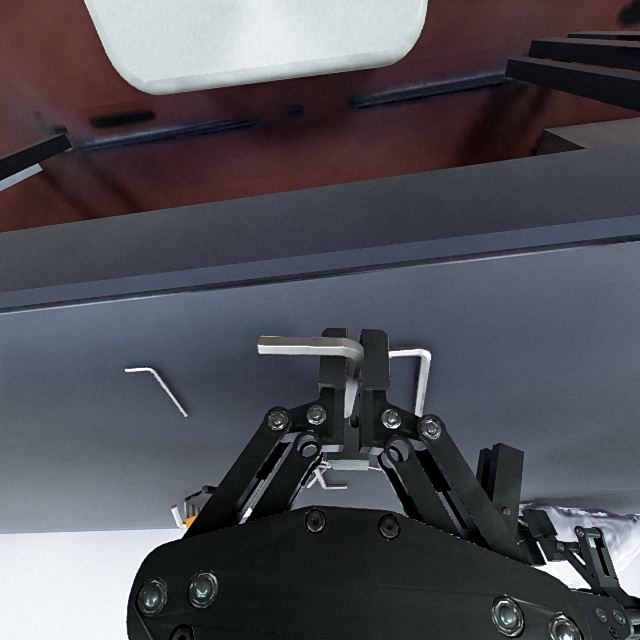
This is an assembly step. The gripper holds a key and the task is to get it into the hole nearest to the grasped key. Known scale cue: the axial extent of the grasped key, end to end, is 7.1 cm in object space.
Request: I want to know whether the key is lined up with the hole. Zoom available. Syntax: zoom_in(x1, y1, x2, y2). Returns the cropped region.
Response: zoom_in(290, 370, 390, 470)
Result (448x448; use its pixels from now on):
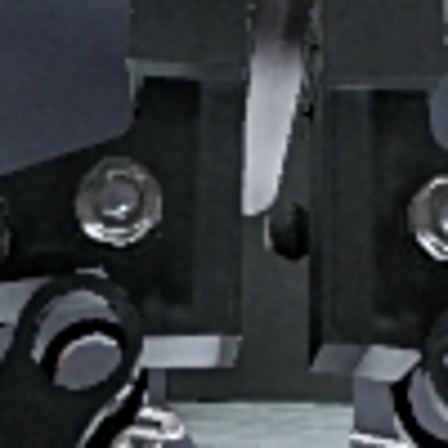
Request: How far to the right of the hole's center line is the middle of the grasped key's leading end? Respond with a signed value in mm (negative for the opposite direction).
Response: -3.9
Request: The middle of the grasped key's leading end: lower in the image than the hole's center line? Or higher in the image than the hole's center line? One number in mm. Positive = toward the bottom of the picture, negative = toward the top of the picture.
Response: 2.7
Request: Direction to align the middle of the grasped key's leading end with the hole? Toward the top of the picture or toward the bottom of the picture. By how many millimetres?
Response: Up, 2.7 mm
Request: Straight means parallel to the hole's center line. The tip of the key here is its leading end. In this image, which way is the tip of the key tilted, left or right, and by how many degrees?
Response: Left, 5 degrees
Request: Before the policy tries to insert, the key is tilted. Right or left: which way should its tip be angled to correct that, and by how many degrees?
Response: Right, 5 degrees
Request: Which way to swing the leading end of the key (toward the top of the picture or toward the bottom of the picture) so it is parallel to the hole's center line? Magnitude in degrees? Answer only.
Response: Down, 1°
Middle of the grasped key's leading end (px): [250, 189]
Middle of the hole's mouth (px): [292, 231]
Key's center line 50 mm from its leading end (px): [279, 10]
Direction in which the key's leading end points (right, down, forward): [0.03, 0.50, 0.86]
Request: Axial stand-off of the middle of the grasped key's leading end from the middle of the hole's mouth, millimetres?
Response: Unclear from nearly end-on: probably 26 to 45 mm. A look from the side would help.
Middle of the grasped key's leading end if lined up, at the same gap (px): [286, 162]
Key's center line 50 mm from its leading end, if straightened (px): [218, 4]
